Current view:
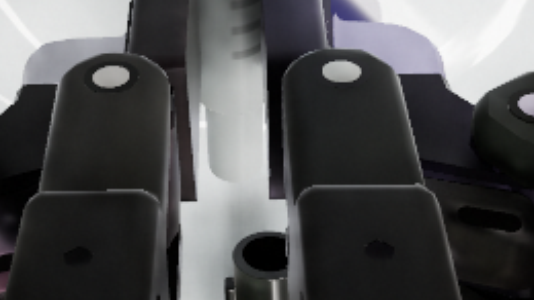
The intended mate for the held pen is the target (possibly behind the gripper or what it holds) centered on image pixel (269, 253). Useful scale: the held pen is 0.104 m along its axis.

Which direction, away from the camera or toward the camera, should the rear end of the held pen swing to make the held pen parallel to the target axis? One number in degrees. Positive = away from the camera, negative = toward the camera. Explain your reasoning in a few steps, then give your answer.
If it were straight, the held pen would be seen about 54° from end-on
It's seen about 38° from end-on
Its rear end leans 54 - 38 = 16° toward the camera, so its leading end points away from the camera
Answer: 16

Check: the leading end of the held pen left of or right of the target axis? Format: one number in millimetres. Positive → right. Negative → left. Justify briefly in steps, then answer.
Leading end at (235, 160), target at (269, 253)
Gap along the axis ≈ 17.4 mm
Pushed straight in, it lands at (238, 245)
Its miss has a component of 30.9 px left
Scale that way ≈ 6.11 px/mm
Offset = 30.9 / 6.11 = 5.1 mm
Answer: -5.1

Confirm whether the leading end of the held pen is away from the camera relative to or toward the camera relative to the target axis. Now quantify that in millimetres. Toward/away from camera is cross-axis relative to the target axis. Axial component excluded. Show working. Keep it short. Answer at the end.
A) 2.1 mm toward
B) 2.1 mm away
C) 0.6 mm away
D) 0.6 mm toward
Leading end at (235, 160), target at (269, 253)
Gap along the axis ≈ 17.4 mm
Pushed straight in, it lands at (238, 245)
Its miss has a component of 8.2 px away from the camera
Scale that way ≈ 3.97 px/mm
Offset = 8.2 / 3.97 = 2.1 mm
Answer: B
